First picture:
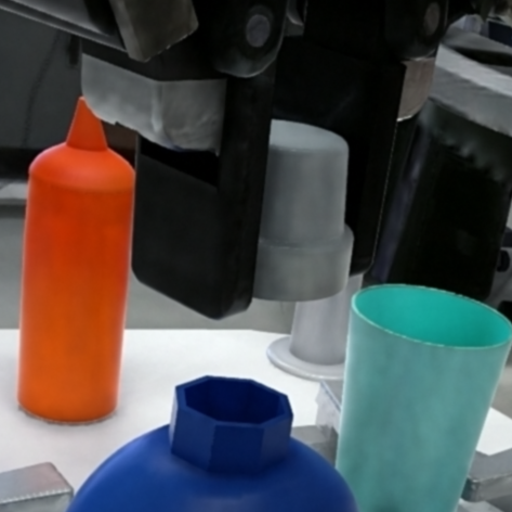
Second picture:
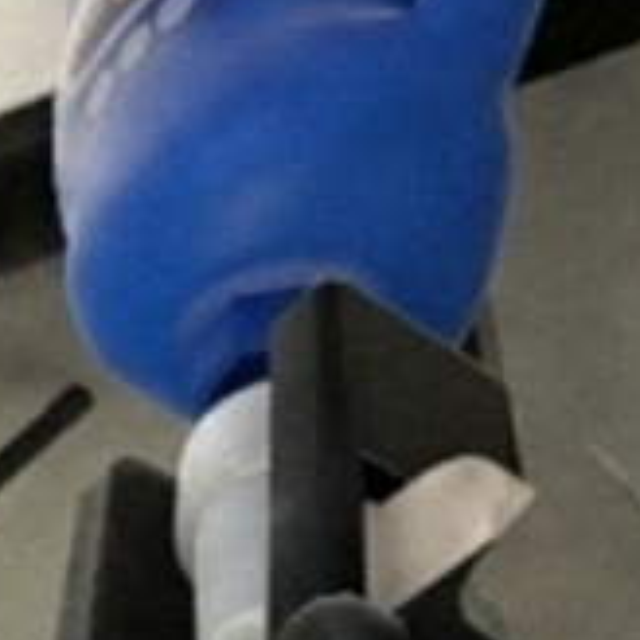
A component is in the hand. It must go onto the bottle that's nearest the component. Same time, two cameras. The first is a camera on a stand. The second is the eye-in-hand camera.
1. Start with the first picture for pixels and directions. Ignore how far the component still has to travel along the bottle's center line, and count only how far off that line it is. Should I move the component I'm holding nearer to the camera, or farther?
I should move it nearer.
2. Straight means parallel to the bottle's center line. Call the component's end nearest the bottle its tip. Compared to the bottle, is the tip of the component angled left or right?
Right.
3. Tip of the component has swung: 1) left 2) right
2
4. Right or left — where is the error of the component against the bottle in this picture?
Right
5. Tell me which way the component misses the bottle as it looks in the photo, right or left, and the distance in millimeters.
Right, 2.6 millimeters
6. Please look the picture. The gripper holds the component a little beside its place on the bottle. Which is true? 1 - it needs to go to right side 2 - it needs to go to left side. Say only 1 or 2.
2
